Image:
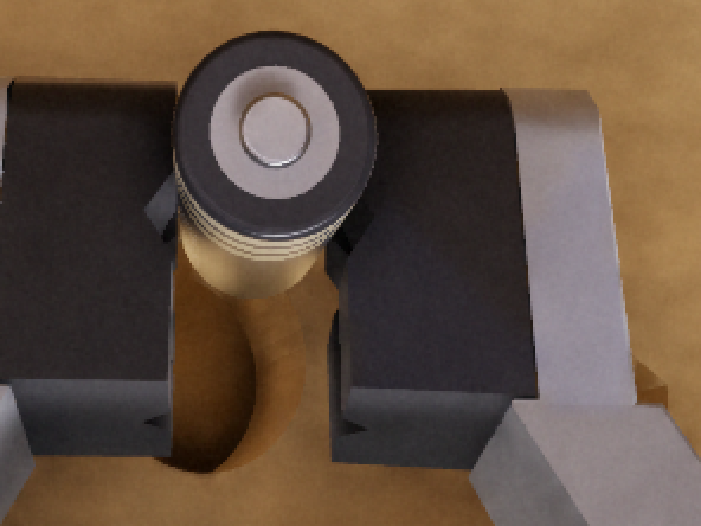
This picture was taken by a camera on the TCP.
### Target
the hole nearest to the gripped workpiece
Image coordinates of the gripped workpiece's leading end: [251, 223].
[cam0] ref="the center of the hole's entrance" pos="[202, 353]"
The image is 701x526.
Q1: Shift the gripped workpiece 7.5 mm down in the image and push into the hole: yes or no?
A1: No. Tilt the gripped workpiece's rear end 14 deg right and 5 deg up in the image, pivoting on its leading end. Then make that move, and push it straight in.

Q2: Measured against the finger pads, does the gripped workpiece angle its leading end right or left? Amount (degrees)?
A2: 0 deg

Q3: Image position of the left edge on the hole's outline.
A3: [96, 350]

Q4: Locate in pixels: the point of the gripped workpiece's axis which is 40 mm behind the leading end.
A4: [271, 141]

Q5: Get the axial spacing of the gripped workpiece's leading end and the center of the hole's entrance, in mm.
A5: 10.0 mm

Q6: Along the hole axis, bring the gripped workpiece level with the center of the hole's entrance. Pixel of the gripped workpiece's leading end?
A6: [215, 249]
